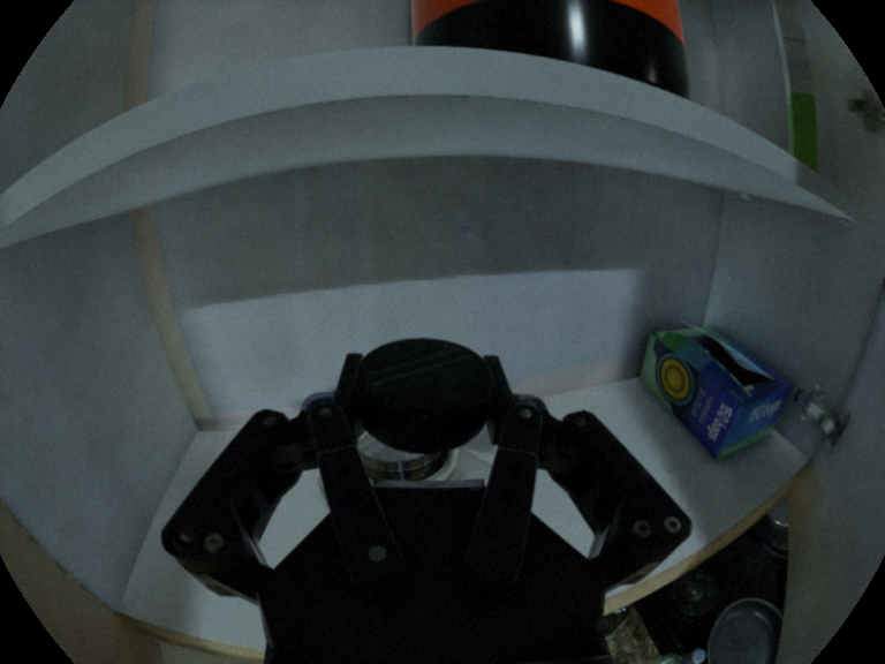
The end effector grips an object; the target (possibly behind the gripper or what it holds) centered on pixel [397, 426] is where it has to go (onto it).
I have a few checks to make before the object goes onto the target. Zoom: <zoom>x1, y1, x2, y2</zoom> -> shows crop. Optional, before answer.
<zoom>320, 270, 640, 590</zoom>
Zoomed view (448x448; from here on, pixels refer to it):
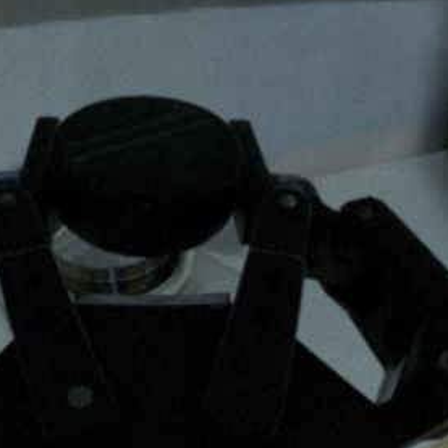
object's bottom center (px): [144, 192]
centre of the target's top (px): [108, 218]
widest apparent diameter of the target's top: 147 px
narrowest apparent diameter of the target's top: 94 px
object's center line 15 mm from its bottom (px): [145, 152]
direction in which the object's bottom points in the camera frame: [-0.05, 0.89, 0.46]
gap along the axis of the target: 14.5 mm
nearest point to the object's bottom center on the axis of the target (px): [103, 184]
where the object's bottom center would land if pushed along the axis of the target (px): [147, 227]
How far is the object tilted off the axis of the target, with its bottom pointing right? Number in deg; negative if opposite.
-4
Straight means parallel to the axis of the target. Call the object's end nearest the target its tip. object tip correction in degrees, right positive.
4
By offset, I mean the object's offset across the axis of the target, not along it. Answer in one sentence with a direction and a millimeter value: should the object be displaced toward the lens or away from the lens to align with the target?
It should be displaced 6.5 mm away from the lens.
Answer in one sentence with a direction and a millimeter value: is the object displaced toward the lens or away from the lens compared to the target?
It is displaced 6.5 mm toward the lens.
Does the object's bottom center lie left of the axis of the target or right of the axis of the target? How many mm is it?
right, 12.1 mm
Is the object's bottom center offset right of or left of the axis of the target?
right
